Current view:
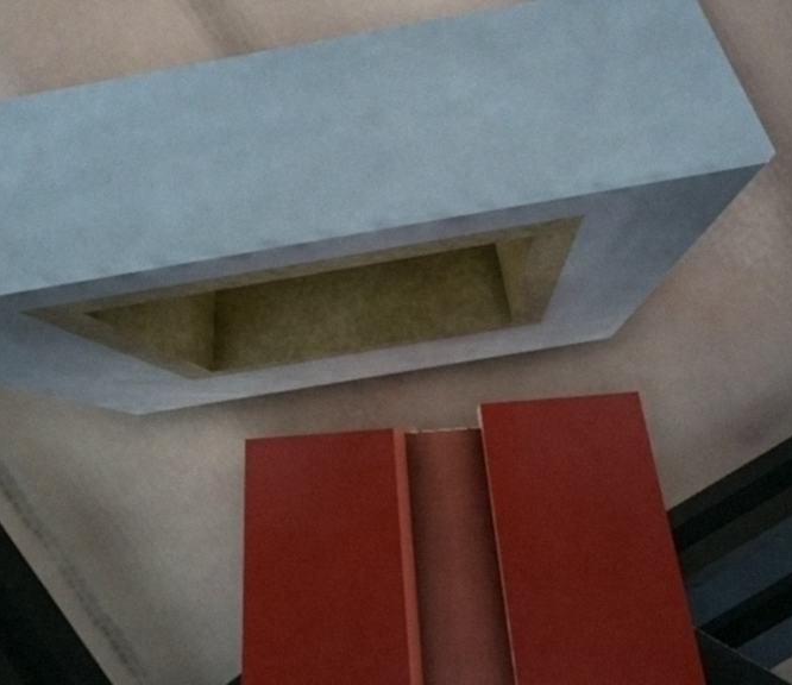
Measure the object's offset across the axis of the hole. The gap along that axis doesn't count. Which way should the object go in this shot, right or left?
It should go left.
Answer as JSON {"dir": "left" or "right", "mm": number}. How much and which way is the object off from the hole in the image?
{"dir": "right", "mm": 11}
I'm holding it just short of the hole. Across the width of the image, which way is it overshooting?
To the right.
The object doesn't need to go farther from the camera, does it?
No, it doesn't.
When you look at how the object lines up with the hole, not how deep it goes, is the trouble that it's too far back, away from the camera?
Yes
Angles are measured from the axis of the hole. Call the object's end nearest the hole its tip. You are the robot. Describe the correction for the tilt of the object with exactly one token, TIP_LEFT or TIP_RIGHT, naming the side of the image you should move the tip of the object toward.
TIP_LEFT
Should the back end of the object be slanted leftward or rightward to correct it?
It should be slanted rightward.
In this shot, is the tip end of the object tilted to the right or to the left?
It's tilted to the right.
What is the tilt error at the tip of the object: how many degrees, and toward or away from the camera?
9° toward the camera
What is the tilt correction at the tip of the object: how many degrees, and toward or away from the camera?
9° away from the camera
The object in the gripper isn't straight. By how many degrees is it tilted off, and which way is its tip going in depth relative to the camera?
9°, tip toward the camera
